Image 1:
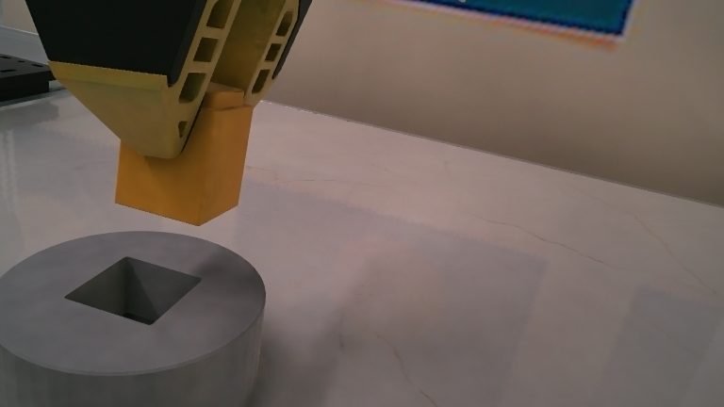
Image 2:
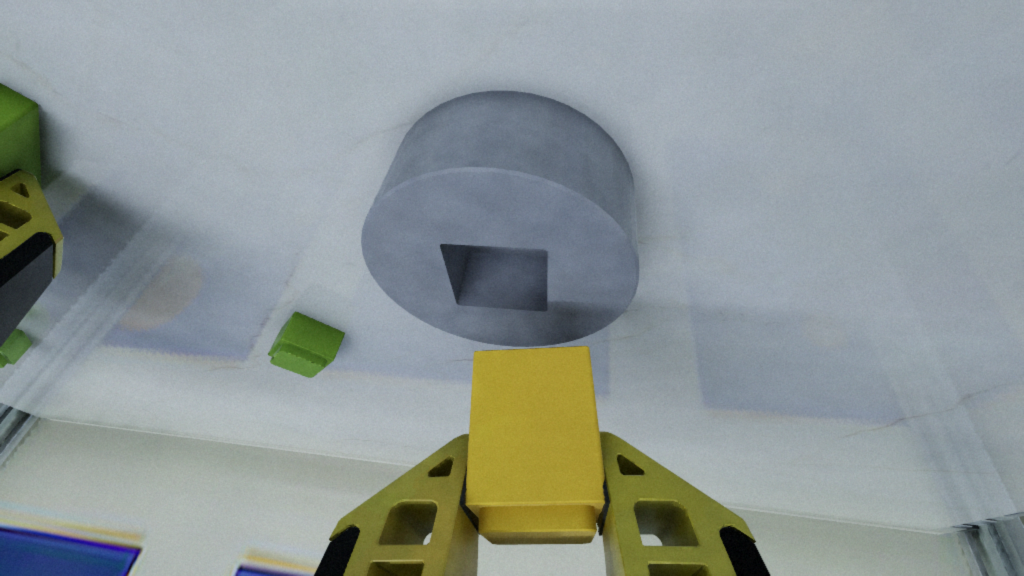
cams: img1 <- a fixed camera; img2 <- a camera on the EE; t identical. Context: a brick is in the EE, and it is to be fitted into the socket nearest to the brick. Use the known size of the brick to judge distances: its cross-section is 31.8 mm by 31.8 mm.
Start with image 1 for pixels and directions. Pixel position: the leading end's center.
[179, 203]
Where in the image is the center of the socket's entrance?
[137, 287]
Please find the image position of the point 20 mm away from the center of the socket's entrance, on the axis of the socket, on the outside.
[137, 238]
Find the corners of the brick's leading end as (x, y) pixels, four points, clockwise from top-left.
[112, 202], [163, 184], [239, 205], [199, 226]
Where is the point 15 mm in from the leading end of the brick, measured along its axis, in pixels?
[185, 163]
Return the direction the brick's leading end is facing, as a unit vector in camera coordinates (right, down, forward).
[-0.21, 0.94, 0.26]
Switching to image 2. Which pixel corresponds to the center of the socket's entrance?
[497, 280]
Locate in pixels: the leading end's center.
[533, 372]
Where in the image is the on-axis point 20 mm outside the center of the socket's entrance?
[487, 331]
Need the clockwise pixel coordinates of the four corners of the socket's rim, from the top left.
[439, 243], [547, 249], [547, 311], [457, 305]
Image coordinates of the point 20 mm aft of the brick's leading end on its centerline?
[536, 440]
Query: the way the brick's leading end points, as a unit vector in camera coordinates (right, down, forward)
[0.00, -0.81, 0.59]
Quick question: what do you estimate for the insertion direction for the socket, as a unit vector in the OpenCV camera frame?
[0.13, -0.80, 0.59]
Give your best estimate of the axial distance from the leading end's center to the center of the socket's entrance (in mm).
29.1 mm
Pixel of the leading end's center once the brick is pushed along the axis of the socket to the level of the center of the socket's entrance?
[542, 295]
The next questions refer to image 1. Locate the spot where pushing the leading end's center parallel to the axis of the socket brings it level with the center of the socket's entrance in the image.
[177, 273]
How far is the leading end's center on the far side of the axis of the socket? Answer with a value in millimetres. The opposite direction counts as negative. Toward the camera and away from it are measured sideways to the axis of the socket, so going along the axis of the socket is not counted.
9.0
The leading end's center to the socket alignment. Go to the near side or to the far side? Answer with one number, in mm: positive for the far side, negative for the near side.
-9.0
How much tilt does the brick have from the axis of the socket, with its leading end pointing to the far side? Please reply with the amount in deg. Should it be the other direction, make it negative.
-6
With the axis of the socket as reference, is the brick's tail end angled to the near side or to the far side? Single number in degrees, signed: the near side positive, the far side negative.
-6
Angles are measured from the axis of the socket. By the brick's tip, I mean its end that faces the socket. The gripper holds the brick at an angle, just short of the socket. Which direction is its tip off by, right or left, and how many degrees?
Left, 5 degrees
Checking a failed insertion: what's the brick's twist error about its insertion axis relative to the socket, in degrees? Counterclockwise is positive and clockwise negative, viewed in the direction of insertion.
2°
